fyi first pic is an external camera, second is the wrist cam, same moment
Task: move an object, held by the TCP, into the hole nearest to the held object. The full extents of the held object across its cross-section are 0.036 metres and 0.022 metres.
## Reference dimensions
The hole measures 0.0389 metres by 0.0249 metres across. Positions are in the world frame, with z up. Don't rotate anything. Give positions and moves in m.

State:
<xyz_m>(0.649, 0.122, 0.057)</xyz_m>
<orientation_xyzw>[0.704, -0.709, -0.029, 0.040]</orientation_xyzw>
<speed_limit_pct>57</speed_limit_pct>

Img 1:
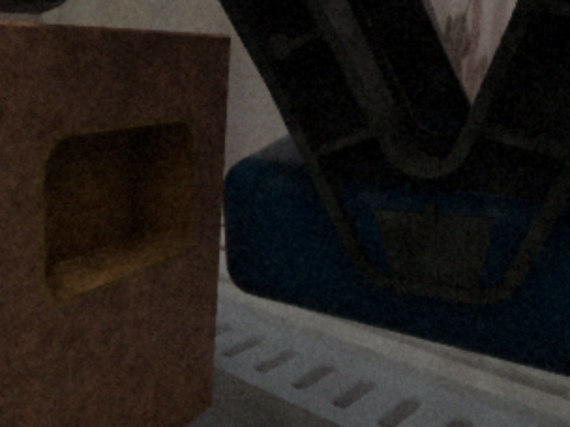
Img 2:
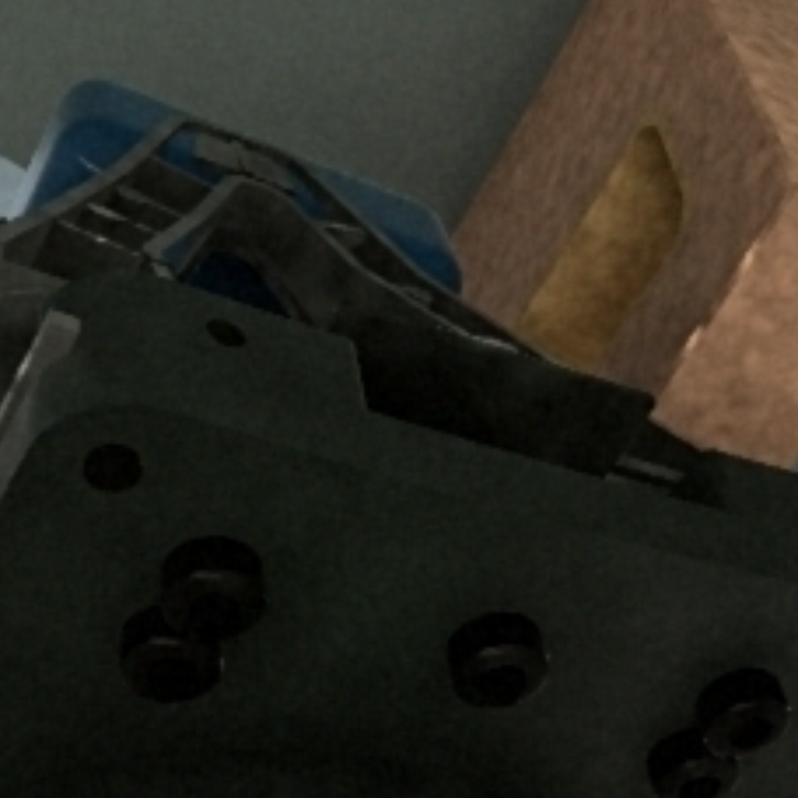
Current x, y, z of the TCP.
(0.649, 0.122, 0.057)

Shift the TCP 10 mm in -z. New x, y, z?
(0.649, 0.122, 0.047)
